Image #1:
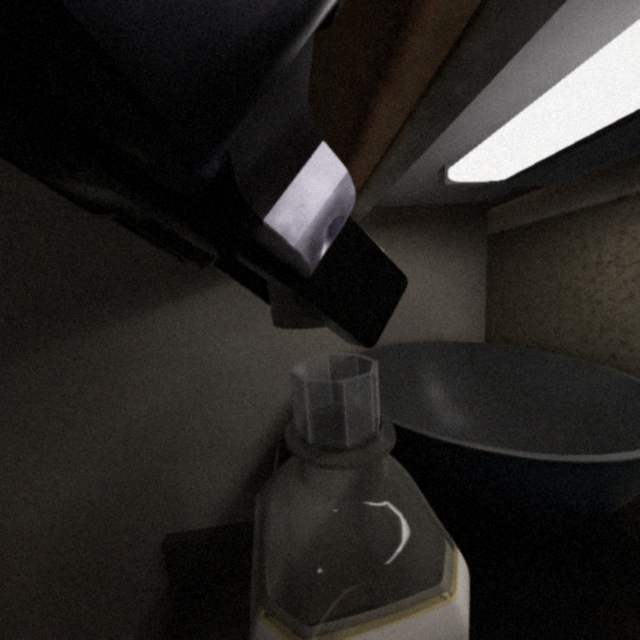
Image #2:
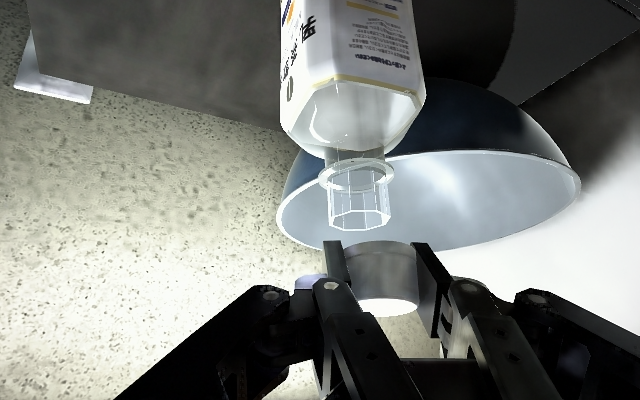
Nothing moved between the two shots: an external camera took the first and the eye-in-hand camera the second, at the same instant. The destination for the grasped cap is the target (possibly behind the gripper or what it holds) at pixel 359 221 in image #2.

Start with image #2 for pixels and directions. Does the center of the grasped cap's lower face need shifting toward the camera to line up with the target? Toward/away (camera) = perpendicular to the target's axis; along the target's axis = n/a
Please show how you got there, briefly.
Image #2: leading end at [376, 255], target at [359, 221]
Image #1: leading end at [323, 315], target at [334, 365]
Let g be the gap along the axis, d the offset away from image #2's camera, and s the offset to the right in image #2
s ≈ 6.0 mm
In image #2 it looks 14.3 mm out along the axis: 0.94 g + 0.33 d - 0.01 s = 14.3
In image #1 it looks -2.5 mm across the axis (right is positive): 0.74 d - 0.67 s = -2.5
Solving: g = 14.6 mm, d = 2.1 mm
Answer: yes
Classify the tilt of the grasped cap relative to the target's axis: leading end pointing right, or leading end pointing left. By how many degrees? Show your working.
Leading end at [376, 255]
20 mm back along its center line: [379, 304]
If it were straight, that would be at [380, 305]
The difference has a component of 0.9 px left
At about 2.61 px/mm, that's 0.9 / 2.61 = 0.3 mm
Its back end leans asin(0.3 / 20) = 1° that way, so its leading end points right
Answer: 1° right
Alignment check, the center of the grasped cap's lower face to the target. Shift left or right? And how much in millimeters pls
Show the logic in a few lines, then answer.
Leading end at [376, 255], target at [359, 221]
Gap along the axis ≈ 14.5 mm
Pushed straight on, it lands at [373, 221]
Its miss has a component of 14.3 px right
Scale that way ≈ 2.39 px/mm
Offset = 14.3 / 2.39 = 6.0 mm
Answer: 6.0 mm left
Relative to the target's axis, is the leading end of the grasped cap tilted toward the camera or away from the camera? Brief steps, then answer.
If it were straight, the grasped cap would be seen about 76° from end-on
It's seen about 69° from end-on
Its back end leans 76 - 69 = 7° toward the camera, so its leading end points away from the camera
Answer: away
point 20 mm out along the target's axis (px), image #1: [330, 298]
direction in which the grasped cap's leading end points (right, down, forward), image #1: [0.15, 0.96, 0.22]
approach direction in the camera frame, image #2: [-0.03, -0.92, 0.38]
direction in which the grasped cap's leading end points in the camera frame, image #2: [0.00, -0.87, 0.49]
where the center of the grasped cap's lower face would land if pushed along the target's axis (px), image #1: [326, 359]
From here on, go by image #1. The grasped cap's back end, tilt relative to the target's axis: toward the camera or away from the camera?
toward
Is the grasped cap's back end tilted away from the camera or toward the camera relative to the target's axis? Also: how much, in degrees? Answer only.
5° toward
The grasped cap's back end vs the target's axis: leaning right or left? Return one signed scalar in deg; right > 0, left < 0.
-4
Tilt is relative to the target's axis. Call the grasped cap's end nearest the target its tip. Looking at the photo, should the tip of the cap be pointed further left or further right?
It should be pointed further left.
